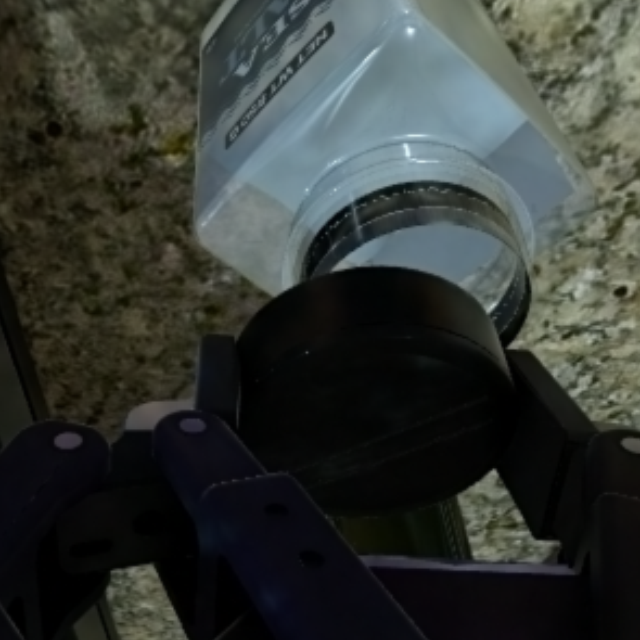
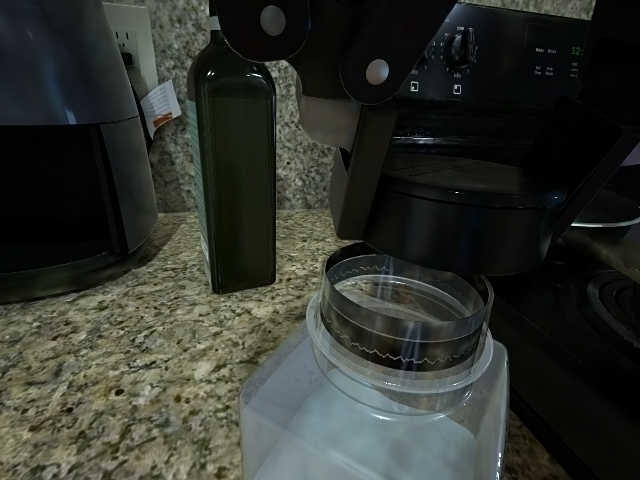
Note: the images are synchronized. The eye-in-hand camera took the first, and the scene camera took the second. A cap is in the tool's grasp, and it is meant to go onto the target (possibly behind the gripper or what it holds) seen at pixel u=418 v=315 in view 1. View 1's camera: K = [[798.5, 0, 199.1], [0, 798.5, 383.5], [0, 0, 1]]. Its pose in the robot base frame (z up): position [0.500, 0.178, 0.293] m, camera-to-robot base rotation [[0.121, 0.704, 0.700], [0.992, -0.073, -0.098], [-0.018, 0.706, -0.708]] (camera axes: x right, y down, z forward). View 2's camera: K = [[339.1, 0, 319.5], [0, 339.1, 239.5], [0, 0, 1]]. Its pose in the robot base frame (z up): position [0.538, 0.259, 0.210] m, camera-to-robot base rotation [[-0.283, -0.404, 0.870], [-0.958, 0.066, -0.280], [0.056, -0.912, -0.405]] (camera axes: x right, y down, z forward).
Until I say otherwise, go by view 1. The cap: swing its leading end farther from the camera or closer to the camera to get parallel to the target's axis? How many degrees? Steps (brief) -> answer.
If it were straight, the cap would be seen about 45° from end-on
It's seen about 46° from end-on
Its tail end leans 46 - 45 = 1° farther from the camera, so its leading end points closer to the camera
Final answer: Farther, 1°
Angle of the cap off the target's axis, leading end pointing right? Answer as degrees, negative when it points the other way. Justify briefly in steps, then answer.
Leading end at (361, 368)
10 mm back along its center line: (366, 403)
If it were straight, that would be at (367, 403)
The difference has a component of 1.0 px left
At about 5.1 px/mm, that's 1.0 / 5.1 = 0.2 mm
Its tail end leans asin(0.2 / 10) = 1° that way, so its leading end points right
Final answer: +1
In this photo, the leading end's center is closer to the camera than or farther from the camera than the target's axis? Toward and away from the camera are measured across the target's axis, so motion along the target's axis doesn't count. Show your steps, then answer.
View 1: leading end at (361, 368), target at (418, 315)
View 2: leading end at (439, 232), target at (403, 272)
Let g be the gap along the axis, d the offset away from view 1's camera, and s the offset to the right in view 1
s ≈ -13.7 mm
In view 1 it looks 7.4 mm out along the axis: 0.67 g + 0.74 d + 0.04 s = 7.4
In view 2 it looks 8.3 mm across the axis (right is positive): -0.71 d - 0.7 s = 8.3
Solving: g = 9.9 mm, d = 1.8 mm
Final answer: Farther
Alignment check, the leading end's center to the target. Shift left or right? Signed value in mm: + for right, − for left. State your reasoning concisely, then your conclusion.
Leading end at (361, 368), target at (418, 315)
Gap along the axis ≈ 9.9 mm
Pushed straight on, it lands at (355, 336)
Its miss has a component of 65.8 px left
Scale that way ≈ 4.8 px/mm
Offset = 65.8 / 4.8 = 13.7 mm
Final answer: +13.7
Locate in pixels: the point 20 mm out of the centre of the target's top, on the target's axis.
(436, 382)
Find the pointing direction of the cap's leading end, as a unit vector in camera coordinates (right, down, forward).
[0.03, -0.72, 0.69]
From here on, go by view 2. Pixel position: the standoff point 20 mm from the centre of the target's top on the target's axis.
(415, 207)
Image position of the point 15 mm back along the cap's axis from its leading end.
(450, 183)
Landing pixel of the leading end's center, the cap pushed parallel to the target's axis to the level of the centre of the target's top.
(433, 261)
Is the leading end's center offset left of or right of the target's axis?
Right
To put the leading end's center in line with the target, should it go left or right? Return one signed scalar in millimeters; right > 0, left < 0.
-7.8
